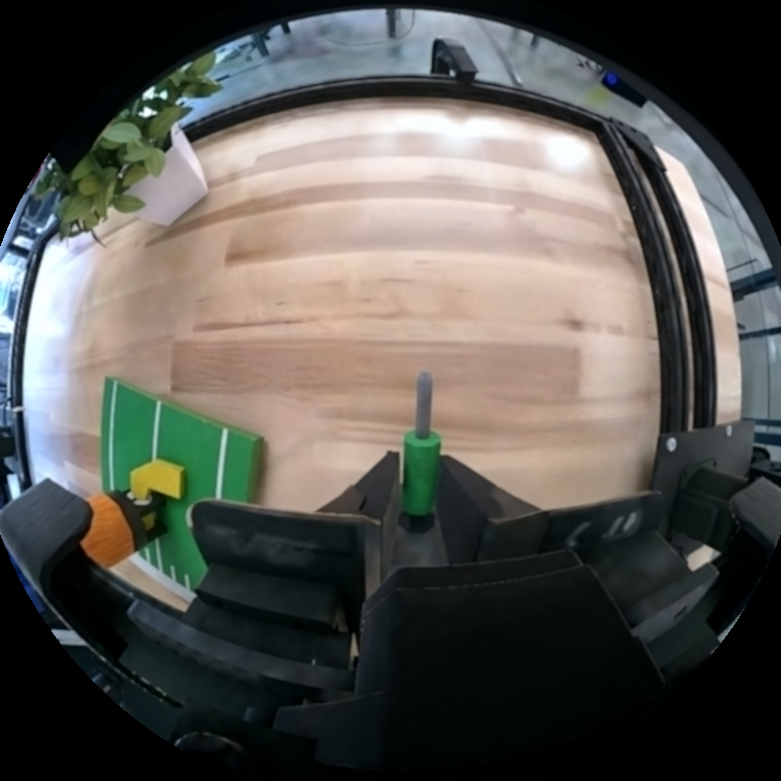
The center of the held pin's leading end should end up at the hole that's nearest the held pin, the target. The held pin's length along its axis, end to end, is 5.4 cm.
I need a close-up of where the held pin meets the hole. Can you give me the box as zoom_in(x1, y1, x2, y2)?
zoom_in(290, 380, 470, 560)
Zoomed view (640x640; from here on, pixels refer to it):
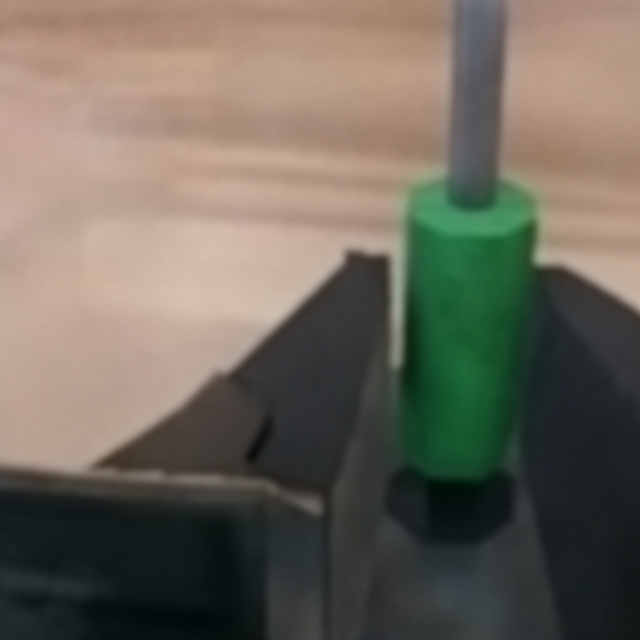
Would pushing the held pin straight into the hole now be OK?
Not yet. Swing the held pin's back end 7 degrees toward the camera, pivoting on its leading end. Move the held pin 2.8 mm toward the camera. Then guide it straight in.
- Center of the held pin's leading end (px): [456, 442]
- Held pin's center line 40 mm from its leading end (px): [476, 113]
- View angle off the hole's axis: 40 degrees
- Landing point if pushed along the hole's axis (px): [453, 478]
